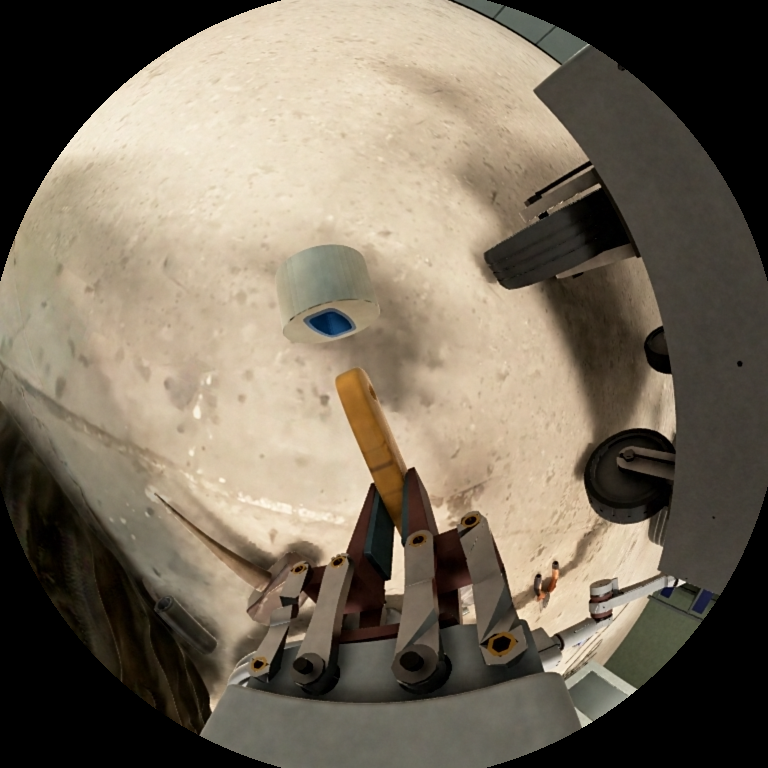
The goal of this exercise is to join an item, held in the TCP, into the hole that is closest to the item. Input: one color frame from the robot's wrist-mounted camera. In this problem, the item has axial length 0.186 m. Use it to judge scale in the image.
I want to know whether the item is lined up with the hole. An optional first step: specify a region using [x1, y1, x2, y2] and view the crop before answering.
[200, 290, 500, 590]
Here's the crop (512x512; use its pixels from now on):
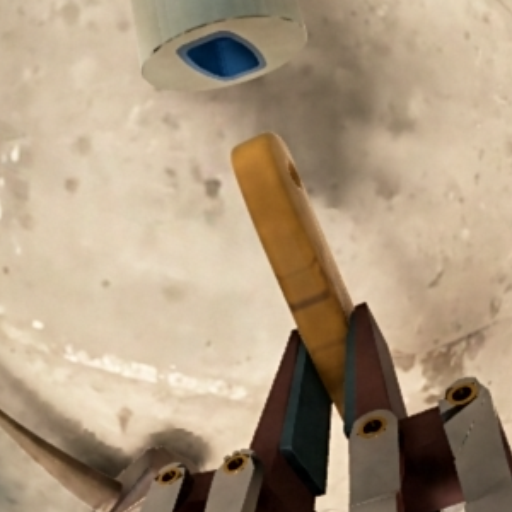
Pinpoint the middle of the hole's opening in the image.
(225, 59)
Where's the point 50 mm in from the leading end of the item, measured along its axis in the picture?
(309, 274)
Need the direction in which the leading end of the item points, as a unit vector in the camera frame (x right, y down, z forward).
[-0.38, -0.89, 0.25]
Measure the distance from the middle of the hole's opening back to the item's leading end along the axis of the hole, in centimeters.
3.37 cm
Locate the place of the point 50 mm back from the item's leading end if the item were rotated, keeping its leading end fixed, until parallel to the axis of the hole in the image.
(293, 279)
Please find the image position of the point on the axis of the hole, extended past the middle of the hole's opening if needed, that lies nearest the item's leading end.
(246, 144)
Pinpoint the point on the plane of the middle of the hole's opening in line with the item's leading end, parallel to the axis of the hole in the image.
(234, 55)
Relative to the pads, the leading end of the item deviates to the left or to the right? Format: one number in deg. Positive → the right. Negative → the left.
0
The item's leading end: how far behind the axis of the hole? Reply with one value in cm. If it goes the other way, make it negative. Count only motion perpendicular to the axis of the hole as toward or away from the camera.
-0.17
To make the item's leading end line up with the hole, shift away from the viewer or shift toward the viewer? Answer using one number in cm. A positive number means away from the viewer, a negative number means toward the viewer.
0.17
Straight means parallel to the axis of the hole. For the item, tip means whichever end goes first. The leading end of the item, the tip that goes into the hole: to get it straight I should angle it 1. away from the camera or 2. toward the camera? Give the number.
2
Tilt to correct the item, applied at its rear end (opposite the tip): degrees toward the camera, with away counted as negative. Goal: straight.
-8°
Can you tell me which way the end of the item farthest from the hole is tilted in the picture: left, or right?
Right
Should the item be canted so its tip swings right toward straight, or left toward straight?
Right
